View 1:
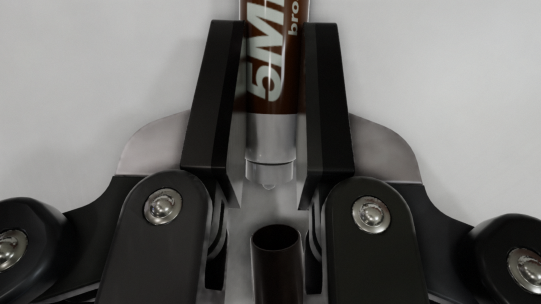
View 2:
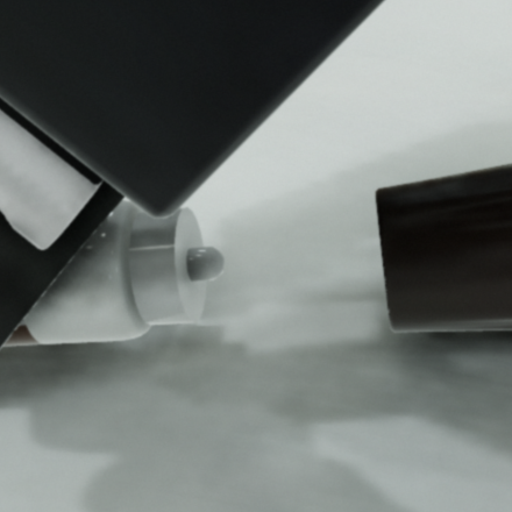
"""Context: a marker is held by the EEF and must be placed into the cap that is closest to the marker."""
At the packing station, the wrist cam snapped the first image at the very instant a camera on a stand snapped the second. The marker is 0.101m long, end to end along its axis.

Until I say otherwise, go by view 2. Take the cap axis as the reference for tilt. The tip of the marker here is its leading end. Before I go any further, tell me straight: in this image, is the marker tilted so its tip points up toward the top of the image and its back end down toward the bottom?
No
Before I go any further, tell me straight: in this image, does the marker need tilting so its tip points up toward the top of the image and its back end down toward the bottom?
Yes
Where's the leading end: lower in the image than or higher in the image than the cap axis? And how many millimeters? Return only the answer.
1.8 mm higher
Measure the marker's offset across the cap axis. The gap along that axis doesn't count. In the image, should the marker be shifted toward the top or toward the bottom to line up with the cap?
Toward the bottom
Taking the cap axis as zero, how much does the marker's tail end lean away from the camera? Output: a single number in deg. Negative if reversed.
6.3
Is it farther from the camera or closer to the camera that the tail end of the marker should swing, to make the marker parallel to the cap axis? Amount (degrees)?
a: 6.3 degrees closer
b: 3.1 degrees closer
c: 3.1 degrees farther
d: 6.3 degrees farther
a
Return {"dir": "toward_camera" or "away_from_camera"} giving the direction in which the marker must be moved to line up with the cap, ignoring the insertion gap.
{"dir": "away_from_camera"}
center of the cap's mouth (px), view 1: x=275, y=236
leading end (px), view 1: x=268, y=189
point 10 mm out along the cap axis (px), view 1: x=272, y=207
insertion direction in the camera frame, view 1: [0.09, 0.96, 0.25]
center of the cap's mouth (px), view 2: x=383, y=260
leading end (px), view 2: x=224, y=262
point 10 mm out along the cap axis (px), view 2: x=289, y=270
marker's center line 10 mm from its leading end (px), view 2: x=140, y=268
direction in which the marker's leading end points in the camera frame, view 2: [0.90, -0.07, -0.43]
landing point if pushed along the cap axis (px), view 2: x=381, y=244
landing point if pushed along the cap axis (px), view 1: x=273, y=240
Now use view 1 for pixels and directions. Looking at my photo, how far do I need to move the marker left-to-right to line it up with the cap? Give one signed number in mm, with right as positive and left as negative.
+0.6 mm
